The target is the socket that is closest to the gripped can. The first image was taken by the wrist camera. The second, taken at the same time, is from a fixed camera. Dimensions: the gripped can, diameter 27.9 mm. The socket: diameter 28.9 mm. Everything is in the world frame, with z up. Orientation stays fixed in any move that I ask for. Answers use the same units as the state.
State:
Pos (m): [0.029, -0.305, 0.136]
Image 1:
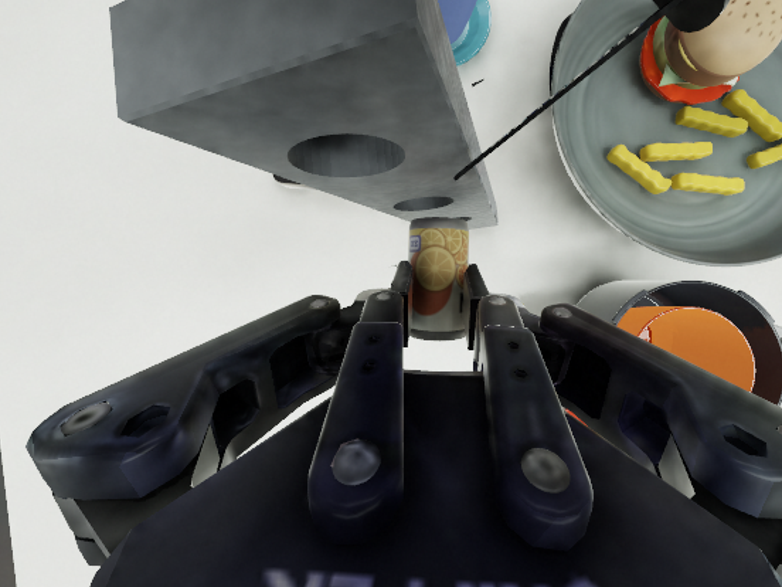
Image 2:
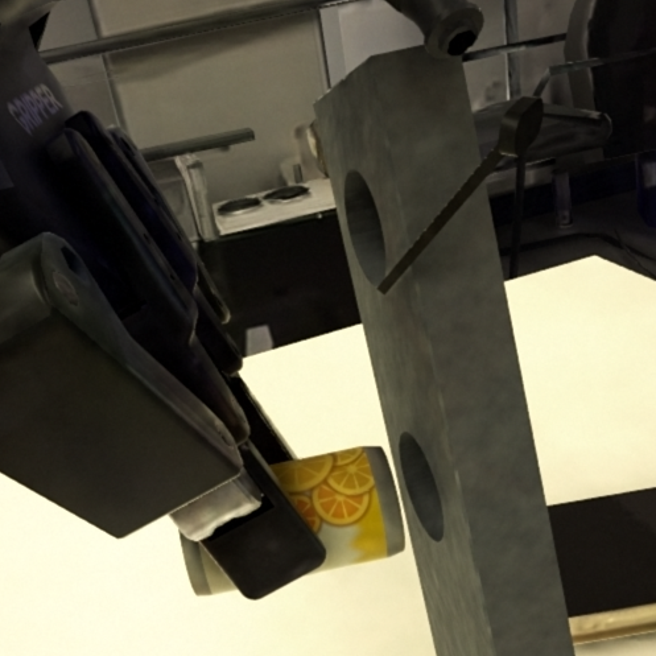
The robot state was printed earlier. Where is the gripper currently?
[0.029, -0.305, 0.136]
